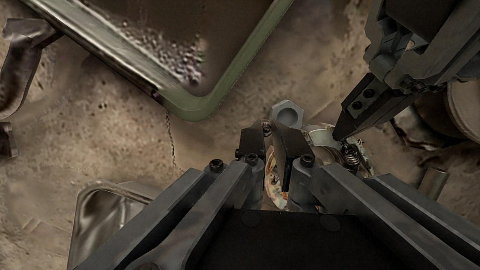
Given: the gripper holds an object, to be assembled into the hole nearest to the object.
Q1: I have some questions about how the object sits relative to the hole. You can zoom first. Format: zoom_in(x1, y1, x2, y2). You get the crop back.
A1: zoom_in(190, 40, 310, 160)
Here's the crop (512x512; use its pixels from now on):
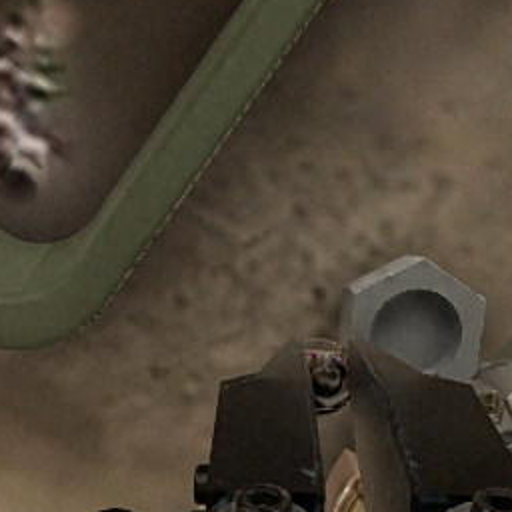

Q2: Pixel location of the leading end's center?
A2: (317, 377)

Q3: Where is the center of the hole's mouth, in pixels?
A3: (415, 334)

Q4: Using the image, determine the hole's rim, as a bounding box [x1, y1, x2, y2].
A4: [370, 289, 461, 378]

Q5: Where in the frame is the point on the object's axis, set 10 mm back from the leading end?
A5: (326, 381)

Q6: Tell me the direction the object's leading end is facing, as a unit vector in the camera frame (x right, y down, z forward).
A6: [-0.02, -0.12, 0.99]

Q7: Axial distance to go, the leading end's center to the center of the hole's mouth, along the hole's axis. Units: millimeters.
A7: Unclear when looking along the axis: about 11 to 28 mm. A side view would settle it.

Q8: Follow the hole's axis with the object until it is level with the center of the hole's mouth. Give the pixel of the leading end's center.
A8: (310, 360)

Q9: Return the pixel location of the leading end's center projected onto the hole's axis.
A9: (437, 348)

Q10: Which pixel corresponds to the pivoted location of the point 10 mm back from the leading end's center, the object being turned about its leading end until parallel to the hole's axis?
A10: (321, 388)

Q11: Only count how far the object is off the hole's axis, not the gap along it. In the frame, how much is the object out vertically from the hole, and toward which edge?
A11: 5.6 mm, toward the bottom edge

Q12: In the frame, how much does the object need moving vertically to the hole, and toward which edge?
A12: 5.6 mm, toward the top edge

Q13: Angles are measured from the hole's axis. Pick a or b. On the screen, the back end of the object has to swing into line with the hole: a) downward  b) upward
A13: a

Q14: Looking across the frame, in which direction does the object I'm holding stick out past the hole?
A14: To the left.

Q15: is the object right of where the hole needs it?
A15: no

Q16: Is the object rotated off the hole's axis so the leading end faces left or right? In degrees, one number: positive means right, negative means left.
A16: -4

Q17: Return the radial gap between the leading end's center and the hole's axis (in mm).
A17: 22.4 mm
